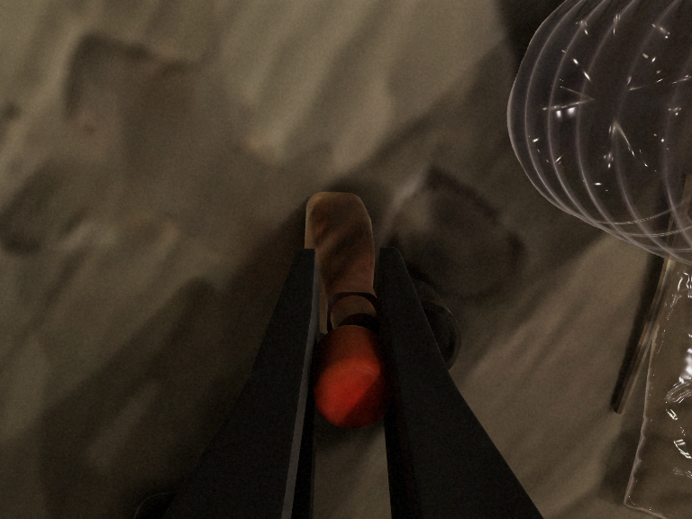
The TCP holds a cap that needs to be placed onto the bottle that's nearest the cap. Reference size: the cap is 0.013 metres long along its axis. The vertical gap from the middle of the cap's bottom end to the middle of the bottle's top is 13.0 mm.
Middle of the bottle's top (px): (359, 335)
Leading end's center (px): (350, 356)
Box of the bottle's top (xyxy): [334, 312, 383, 357]
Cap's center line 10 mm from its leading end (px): (352, 386)
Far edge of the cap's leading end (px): (360, 388)
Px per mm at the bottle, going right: 5.2
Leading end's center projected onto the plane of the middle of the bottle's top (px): (341, 326)
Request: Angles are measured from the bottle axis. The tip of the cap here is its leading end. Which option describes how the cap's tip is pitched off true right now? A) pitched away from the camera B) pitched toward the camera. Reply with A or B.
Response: A
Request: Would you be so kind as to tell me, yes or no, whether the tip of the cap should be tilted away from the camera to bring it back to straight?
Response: No
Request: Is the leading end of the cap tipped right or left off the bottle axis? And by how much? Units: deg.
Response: Right, 5 degrees
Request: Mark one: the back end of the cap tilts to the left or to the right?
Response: left
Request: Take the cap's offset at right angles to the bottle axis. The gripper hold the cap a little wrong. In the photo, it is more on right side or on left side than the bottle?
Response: Left side
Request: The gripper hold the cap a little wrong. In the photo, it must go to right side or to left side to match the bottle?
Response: Right side
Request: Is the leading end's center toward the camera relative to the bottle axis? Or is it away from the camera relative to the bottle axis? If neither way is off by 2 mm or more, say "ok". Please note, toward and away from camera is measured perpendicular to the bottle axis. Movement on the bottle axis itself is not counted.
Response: Toward
